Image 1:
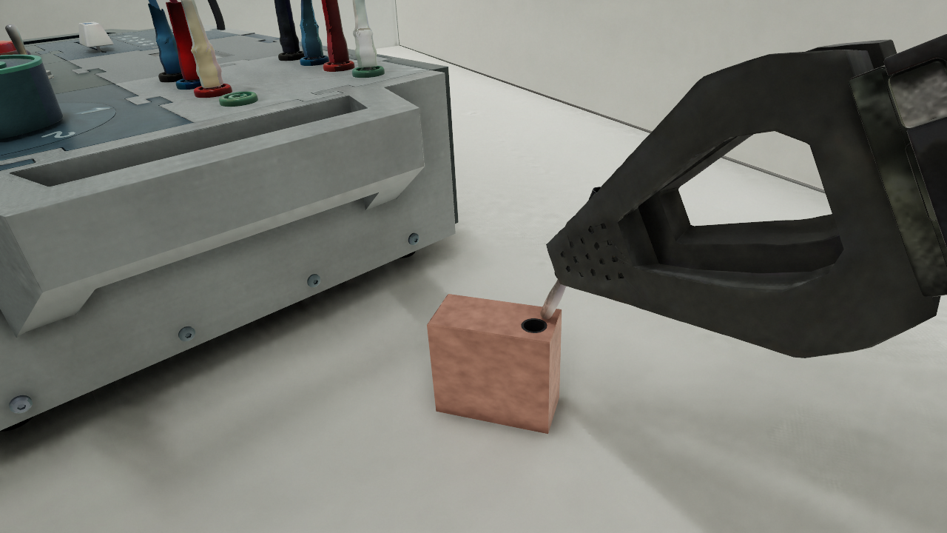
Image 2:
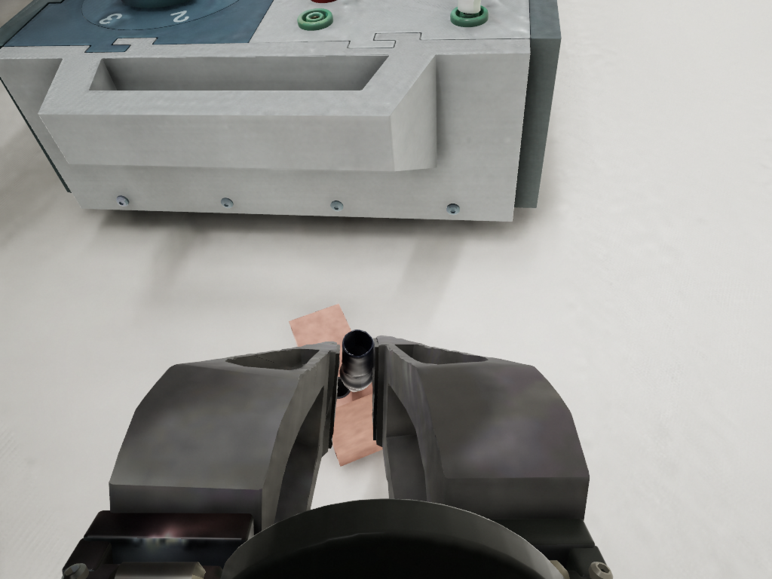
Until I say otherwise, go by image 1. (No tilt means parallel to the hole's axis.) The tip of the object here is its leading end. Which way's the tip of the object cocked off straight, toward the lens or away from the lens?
Away
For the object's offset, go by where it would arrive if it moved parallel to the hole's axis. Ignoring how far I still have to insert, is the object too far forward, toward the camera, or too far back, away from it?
It's too far back.
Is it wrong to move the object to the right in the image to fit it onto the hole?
Yes
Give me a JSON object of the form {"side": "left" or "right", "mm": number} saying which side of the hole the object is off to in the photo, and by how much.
{"side": "right", "mm": 3.1}
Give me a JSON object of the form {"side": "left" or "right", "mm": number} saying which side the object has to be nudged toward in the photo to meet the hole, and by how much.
{"side": "left", "mm": 3.1}
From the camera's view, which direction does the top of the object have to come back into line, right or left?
Left
